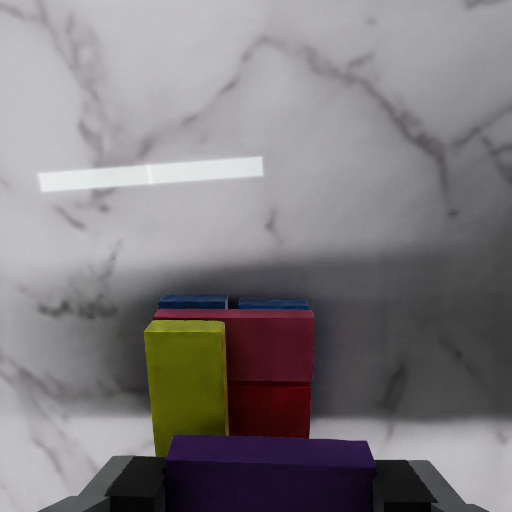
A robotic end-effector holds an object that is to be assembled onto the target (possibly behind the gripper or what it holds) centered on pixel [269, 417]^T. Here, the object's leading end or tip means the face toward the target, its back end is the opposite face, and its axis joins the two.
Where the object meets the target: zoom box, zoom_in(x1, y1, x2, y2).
zoom_in(130, 232, 410, 512)
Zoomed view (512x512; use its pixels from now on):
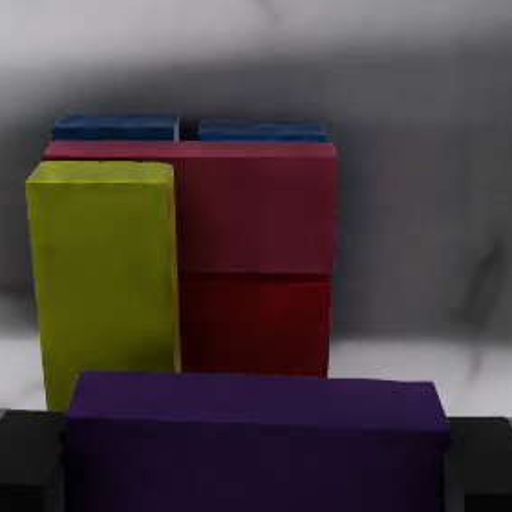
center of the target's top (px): (254, 339)
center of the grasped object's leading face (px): (253, 434)
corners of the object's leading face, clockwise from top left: (78, 367), (435, 379), (419, 498), (87, 485)
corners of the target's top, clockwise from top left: (177, 281), (333, 283), (329, 395), (180, 392)
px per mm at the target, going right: 6.5
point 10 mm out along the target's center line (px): (255, 389)
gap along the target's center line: 18 mm
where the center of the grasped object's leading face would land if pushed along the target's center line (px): (253, 337)
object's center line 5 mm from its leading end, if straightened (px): (253, 470)
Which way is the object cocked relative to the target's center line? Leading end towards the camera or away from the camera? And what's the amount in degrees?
towards, 4°
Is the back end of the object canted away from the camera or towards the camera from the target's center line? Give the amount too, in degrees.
away, 4°
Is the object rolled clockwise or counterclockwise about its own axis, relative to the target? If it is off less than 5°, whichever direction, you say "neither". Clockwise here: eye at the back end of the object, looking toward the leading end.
neither
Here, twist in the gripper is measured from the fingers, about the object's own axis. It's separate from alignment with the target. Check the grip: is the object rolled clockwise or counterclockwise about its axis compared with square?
clockwise
